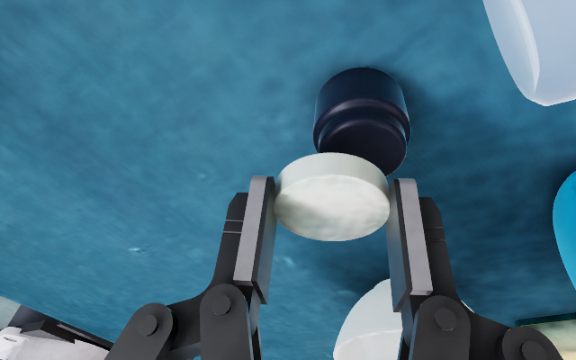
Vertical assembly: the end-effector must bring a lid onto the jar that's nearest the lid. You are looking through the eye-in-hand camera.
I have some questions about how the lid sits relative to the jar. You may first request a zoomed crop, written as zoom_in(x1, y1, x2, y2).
zoom_in(200, 40, 430, 270)
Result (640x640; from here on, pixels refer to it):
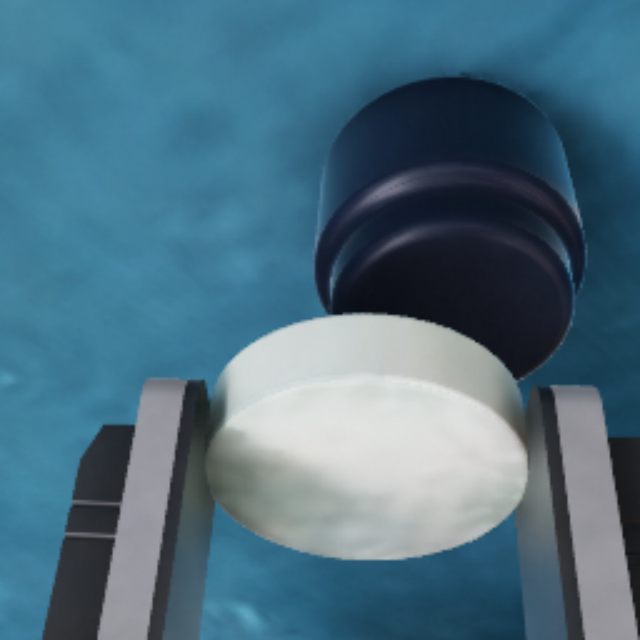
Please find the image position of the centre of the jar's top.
(450, 322)
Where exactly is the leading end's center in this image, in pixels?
(363, 416)
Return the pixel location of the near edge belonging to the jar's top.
(452, 225)
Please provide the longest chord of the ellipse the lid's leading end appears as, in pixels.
313
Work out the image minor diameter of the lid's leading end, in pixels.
189
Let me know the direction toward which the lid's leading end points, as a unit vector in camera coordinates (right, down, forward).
[0.08, -0.78, 0.62]
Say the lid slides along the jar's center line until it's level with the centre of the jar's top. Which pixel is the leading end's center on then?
(366, 312)
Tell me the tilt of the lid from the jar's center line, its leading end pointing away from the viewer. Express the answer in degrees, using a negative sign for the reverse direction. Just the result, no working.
-4
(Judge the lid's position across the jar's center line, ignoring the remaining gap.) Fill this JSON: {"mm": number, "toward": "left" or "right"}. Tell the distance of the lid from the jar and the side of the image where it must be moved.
{"mm": 12, "toward": "right"}
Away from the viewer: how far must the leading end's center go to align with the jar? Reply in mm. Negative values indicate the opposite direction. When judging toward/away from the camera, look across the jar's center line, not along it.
+3
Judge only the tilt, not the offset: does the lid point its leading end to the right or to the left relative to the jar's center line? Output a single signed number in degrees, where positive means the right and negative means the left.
0
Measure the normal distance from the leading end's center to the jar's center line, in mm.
12
